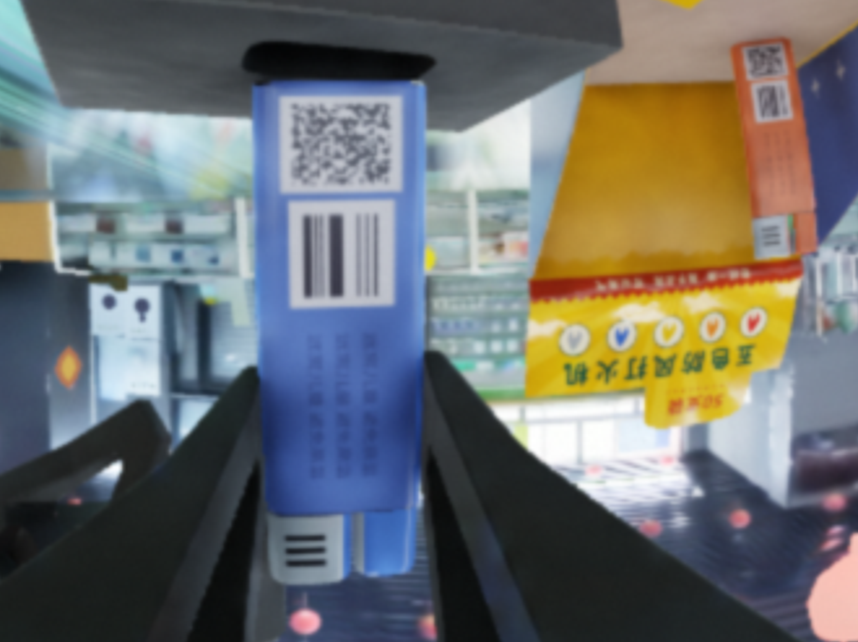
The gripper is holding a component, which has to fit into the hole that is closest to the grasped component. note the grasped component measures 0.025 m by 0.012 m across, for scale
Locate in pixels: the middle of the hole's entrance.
(338, 64)
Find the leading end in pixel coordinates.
(337, 82)
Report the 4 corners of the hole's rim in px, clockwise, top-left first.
(252, 38), (446, 56), (408, 86), (236, 72)
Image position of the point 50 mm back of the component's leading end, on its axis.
(340, 404)
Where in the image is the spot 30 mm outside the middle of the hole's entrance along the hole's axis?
(339, 269)
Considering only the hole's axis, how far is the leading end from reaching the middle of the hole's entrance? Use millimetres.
2.8 mm
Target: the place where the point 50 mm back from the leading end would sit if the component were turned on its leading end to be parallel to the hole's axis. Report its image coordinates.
(340, 430)
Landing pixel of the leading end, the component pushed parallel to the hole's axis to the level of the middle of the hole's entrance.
(337, 64)
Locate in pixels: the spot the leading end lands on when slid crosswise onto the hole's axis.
(338, 82)
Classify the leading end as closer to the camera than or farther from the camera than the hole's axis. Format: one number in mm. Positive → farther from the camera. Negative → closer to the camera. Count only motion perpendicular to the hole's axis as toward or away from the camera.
-0.1
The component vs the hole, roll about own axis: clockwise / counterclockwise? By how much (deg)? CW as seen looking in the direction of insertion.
counterclockwise, 11 degrees
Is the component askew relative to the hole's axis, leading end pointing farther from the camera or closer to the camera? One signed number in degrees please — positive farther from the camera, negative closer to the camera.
-15
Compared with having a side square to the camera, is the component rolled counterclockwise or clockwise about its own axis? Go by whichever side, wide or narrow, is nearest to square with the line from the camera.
clockwise
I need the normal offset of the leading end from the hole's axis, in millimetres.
0.1 mm
